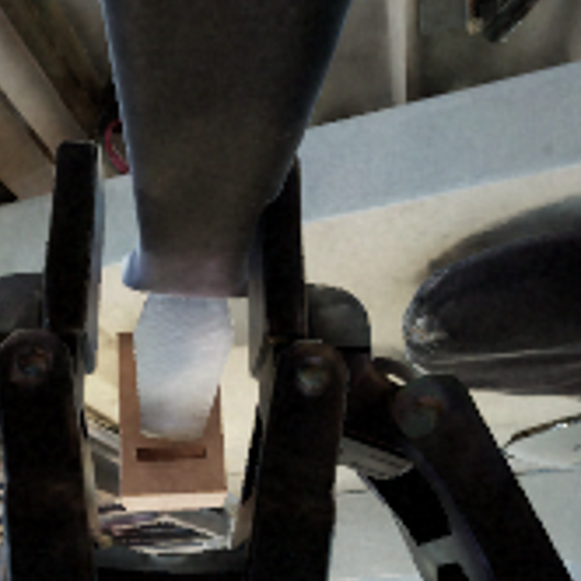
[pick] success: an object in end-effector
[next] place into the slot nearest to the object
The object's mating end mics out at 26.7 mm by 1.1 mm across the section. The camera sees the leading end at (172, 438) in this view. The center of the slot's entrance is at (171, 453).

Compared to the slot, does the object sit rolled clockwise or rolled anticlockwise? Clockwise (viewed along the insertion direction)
Clockwise
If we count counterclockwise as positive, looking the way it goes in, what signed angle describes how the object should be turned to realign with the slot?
5°
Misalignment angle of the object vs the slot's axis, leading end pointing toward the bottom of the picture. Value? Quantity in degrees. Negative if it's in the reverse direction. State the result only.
-1
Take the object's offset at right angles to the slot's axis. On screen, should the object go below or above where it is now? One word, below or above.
below
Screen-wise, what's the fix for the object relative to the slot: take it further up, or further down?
Take it further down on the screen.
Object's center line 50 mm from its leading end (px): (174, 406)
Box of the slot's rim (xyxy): [135, 445, 206, 461]
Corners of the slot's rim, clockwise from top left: (135, 448), (205, 445), (206, 458), (136, 461)
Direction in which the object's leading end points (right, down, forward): [-0.05, 0.24, 0.97]
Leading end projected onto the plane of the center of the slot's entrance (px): (172, 441)
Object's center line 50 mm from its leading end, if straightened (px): (173, 404)
